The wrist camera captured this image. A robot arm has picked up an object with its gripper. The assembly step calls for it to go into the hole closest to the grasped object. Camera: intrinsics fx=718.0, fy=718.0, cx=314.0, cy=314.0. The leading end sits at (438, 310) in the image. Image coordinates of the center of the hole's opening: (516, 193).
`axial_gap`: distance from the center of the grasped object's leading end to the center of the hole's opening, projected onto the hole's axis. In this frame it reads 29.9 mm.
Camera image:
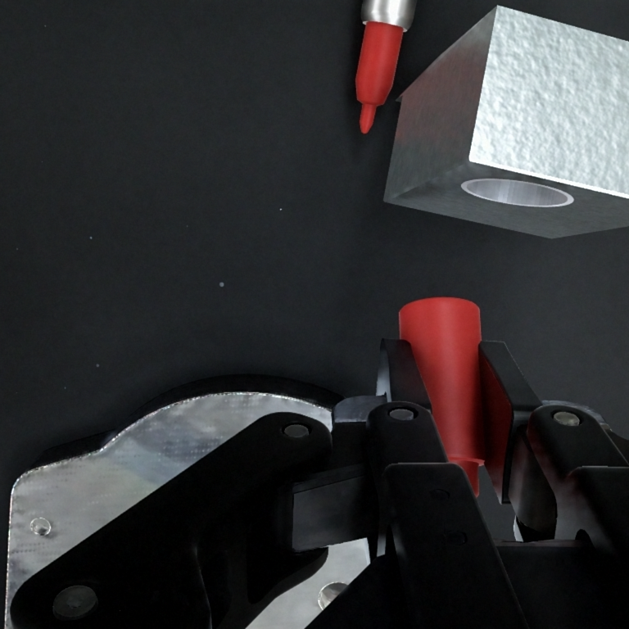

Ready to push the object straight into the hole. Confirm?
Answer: No. Swing the object's rear end 13 degrees left and 17 degrees to the far side, pivoting on its leading end. Shift the object 12.7 mm right and 3.5 mm to the near side. Then guide it straight in.
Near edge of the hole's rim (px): (520, 182)
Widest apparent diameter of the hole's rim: 102 px
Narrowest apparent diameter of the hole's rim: 22 px
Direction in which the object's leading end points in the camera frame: [0.02, -0.94, 0.33]
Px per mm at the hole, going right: 4.4
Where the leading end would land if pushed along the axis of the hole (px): (461, 189)
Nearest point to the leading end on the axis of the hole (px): (493, 319)
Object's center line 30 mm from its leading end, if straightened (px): (416, 432)
